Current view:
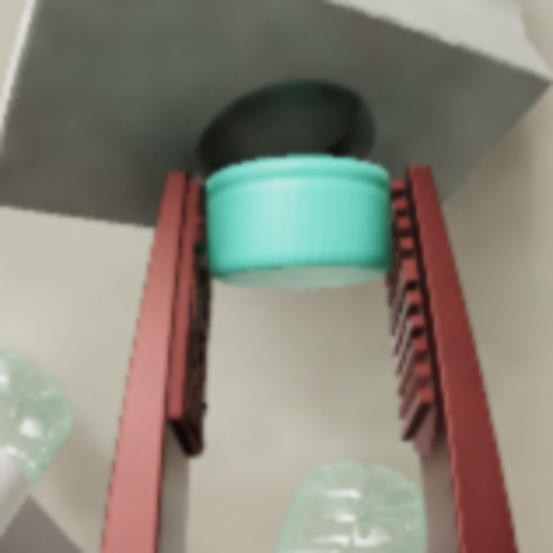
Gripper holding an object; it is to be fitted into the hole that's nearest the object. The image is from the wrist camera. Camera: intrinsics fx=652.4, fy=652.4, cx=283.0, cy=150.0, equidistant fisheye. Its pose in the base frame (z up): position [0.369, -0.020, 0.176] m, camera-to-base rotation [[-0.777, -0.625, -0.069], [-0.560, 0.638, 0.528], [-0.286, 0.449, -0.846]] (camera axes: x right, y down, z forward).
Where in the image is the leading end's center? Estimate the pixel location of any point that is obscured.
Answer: (298, 184)

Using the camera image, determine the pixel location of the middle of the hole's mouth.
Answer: (287, 150)

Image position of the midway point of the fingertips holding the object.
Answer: (299, 210)

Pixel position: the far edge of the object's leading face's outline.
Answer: (312, 205)

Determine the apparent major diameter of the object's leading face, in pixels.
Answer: 183 px

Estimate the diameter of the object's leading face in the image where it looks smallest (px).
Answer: 50 px

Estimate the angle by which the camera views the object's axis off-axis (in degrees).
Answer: 74 degrees

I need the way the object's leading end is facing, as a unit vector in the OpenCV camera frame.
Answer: [-0.03, -0.95, 0.32]

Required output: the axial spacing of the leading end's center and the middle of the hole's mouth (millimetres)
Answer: 9 mm

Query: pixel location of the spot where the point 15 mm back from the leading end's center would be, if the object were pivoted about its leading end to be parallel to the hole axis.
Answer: (318, 252)

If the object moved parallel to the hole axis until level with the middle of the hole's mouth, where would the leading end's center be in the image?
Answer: (287, 148)

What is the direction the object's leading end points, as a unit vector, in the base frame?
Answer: [0.59, -0.42, -0.69]

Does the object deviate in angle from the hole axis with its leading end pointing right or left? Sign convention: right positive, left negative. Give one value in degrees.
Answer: 14

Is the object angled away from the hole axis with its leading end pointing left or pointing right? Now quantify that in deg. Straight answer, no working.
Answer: right, 14 degrees

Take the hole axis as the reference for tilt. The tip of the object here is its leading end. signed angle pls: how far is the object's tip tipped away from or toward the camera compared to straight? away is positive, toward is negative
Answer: -21°

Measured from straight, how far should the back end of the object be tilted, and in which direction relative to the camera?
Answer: 21°, toward the camera

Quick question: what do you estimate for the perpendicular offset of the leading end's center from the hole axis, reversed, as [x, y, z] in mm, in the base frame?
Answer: [-0.3, 0.3, -0.2]
